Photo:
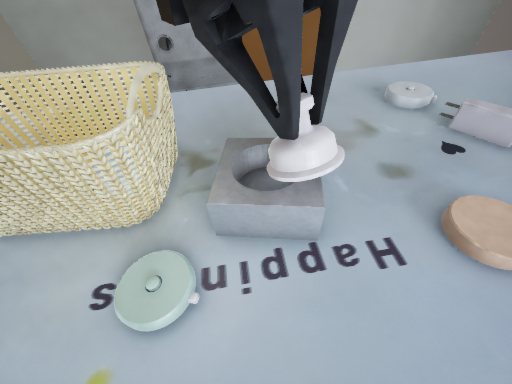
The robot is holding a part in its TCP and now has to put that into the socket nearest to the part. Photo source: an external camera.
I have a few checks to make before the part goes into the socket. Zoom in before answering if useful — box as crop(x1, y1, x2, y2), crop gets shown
crop(170, 60, 440, 330)
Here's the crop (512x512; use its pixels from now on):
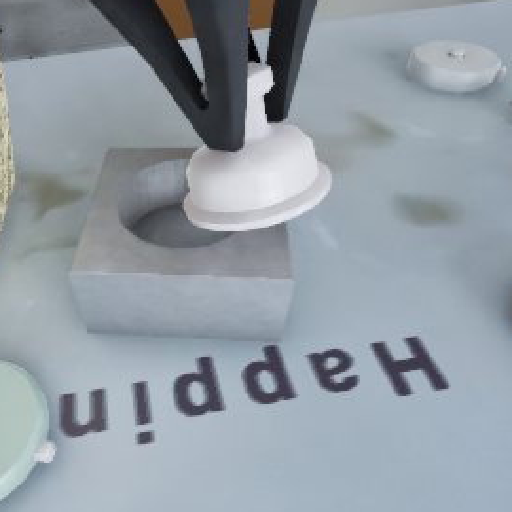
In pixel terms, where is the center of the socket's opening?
x=183, y=199
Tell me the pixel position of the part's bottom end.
x=254, y=194
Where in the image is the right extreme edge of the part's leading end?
x=329, y=177
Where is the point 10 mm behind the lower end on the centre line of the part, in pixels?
x=249, y=169
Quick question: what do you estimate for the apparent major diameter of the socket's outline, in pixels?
137 px
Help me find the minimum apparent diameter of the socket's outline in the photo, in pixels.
88 px
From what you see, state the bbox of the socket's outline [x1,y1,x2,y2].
[116, 159, 253, 248]
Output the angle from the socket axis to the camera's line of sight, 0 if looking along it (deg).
50 degrees
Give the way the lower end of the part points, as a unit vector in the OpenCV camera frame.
[0.29, 0.84, 0.47]
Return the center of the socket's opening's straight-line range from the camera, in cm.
18.6 cm
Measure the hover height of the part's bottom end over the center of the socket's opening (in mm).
15.0 mm
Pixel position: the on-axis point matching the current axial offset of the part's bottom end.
x=182, y=169
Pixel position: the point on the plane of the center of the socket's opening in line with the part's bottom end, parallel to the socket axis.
x=251, y=224
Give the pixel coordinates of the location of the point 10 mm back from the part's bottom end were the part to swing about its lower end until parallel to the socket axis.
x=257, y=172
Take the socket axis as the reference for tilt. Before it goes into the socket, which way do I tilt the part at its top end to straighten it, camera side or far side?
Camera side
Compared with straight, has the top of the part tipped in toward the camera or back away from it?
It has tipped 15 degrees back away from the camera.
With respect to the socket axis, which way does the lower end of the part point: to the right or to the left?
right
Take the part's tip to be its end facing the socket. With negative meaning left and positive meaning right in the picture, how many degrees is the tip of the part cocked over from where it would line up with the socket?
15°
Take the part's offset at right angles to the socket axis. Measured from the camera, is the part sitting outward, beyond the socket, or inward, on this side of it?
Inward
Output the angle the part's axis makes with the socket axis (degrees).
22 degrees
